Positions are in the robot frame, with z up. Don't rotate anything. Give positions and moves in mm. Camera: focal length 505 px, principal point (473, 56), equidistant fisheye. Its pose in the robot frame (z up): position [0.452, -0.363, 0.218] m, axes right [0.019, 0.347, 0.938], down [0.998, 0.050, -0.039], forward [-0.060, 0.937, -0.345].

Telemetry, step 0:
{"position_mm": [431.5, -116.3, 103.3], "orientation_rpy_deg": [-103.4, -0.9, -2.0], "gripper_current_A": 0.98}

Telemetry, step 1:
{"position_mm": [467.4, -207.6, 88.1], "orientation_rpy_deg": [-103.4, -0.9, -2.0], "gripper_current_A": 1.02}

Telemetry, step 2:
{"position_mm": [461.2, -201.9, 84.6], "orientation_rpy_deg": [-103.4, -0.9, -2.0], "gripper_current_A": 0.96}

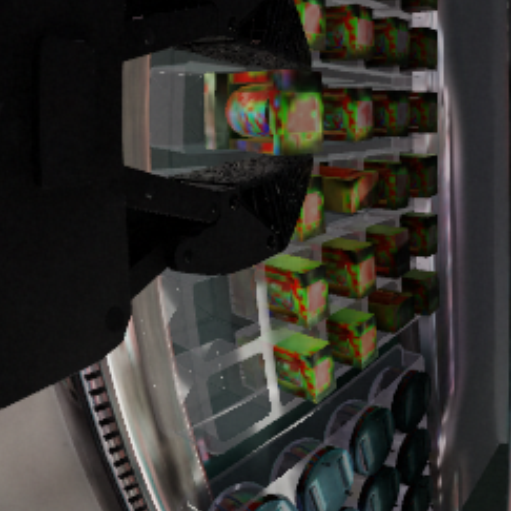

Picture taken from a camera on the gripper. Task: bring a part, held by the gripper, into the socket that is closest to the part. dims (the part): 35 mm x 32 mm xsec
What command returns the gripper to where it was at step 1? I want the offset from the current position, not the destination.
[6.2, -5.7, 3.5]
